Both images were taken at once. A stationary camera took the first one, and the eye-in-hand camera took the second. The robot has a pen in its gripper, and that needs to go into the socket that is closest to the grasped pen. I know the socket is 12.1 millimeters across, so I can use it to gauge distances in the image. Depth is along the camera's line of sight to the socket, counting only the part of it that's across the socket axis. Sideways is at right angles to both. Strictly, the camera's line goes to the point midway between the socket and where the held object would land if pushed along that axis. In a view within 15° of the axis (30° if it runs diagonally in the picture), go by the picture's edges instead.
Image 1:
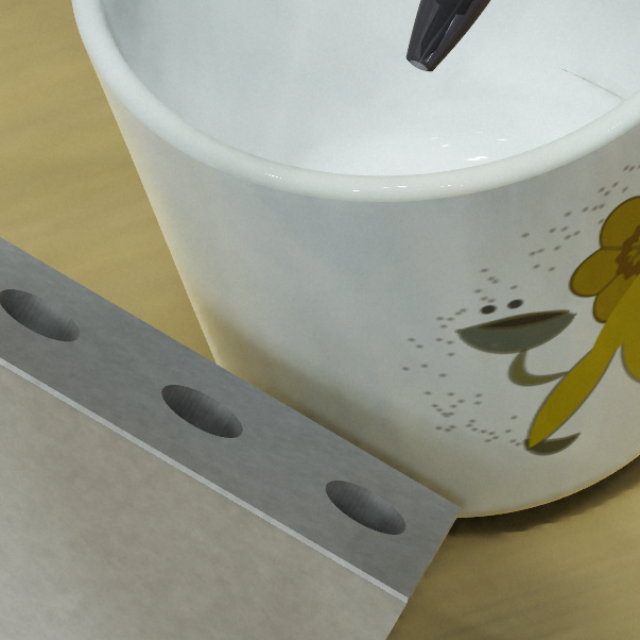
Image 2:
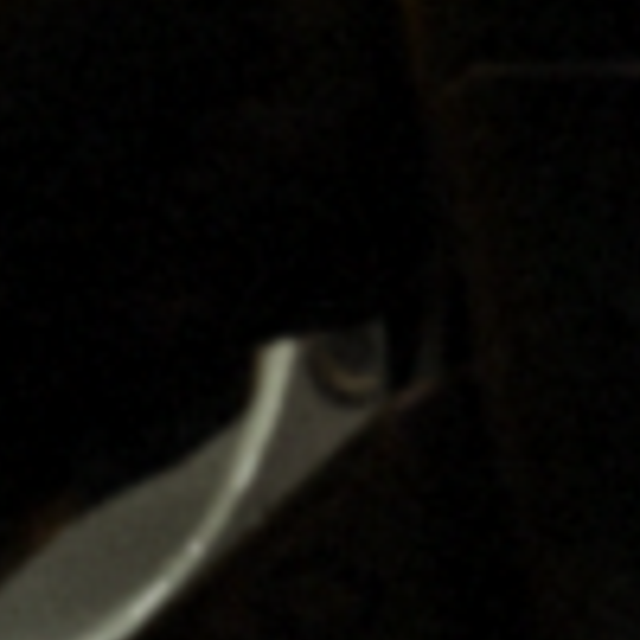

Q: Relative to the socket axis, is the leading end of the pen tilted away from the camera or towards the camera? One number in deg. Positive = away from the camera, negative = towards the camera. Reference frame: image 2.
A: 1.2
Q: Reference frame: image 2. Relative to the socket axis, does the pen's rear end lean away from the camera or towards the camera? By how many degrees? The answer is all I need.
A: towards, 1.2°
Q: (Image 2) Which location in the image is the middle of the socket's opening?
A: (296,541)
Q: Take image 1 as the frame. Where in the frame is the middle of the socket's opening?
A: (202,411)
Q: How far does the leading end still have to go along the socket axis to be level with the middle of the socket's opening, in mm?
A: 55 mm
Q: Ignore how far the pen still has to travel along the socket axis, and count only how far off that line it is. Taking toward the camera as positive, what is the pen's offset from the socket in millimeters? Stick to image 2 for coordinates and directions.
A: -2 mm
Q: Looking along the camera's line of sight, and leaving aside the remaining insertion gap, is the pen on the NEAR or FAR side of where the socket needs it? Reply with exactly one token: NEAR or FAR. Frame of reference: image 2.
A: FAR
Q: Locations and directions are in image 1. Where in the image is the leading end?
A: (418,65)
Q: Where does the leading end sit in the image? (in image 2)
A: (347,374)
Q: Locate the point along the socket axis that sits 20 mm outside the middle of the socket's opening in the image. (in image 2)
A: (318,496)
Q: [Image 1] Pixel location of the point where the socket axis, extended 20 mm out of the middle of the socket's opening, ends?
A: (271,287)
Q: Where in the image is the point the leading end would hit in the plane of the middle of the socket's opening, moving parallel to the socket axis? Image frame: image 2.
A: (282,517)
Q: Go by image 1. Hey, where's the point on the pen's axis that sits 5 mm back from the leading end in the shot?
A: (435,32)
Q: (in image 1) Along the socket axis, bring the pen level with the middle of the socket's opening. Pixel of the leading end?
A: (223,415)
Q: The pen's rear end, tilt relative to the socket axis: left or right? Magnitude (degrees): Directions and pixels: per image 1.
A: left, 1.3°
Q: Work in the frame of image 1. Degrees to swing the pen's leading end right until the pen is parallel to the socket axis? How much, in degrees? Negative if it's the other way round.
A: -1.3
